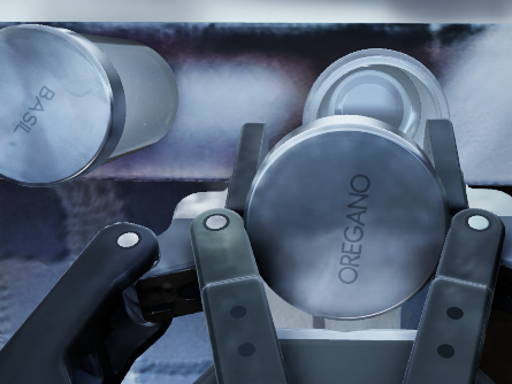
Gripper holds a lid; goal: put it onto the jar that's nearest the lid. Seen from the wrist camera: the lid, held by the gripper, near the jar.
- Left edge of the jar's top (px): (306, 127)
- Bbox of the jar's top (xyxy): [306, 55, 449, 198]
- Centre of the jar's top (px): (377, 127)
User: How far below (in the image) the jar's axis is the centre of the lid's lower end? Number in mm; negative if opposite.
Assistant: 16.3
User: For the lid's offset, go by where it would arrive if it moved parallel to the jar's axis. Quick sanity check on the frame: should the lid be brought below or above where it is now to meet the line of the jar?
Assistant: Above
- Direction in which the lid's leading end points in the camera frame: [0.03, -0.28, 0.96]
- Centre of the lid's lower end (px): (346, 209)
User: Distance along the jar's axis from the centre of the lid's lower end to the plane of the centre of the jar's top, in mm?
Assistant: Hard to tell from nearly end-on: probably 31 to 52 mm. A side view would help.
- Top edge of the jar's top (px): (379, 54)
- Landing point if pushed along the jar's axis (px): (346, 187)
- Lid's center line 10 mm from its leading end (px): (346, 222)
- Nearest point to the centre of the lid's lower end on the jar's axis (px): (383, 139)
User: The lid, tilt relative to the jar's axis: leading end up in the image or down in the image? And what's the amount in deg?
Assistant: 5° up
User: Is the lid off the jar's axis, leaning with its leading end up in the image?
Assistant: Yes
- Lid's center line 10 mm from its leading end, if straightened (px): (346, 218)
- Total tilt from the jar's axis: 5°
